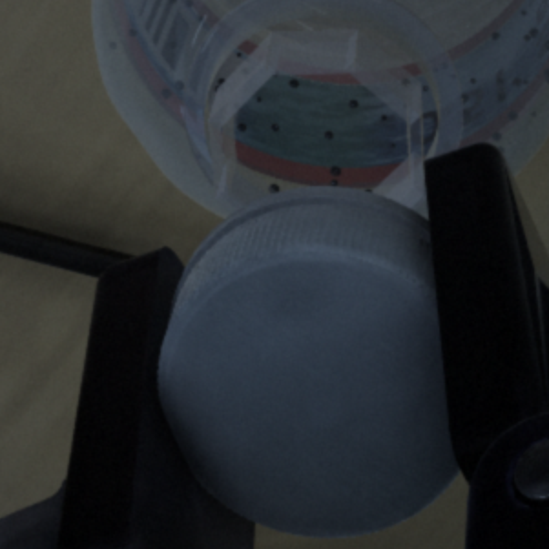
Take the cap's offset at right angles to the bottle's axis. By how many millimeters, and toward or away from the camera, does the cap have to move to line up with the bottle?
4.3 mm toward the camera.
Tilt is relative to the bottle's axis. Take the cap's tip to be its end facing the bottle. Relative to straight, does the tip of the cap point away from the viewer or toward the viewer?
away
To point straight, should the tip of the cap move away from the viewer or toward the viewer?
toward
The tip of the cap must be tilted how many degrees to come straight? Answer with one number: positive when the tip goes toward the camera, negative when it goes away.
+6°
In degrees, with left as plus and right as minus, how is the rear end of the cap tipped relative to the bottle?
+3°
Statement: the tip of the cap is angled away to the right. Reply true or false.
true
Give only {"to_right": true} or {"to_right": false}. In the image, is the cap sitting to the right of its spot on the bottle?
{"to_right": true}
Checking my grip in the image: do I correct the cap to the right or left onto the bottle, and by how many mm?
Left, 3.4 mm
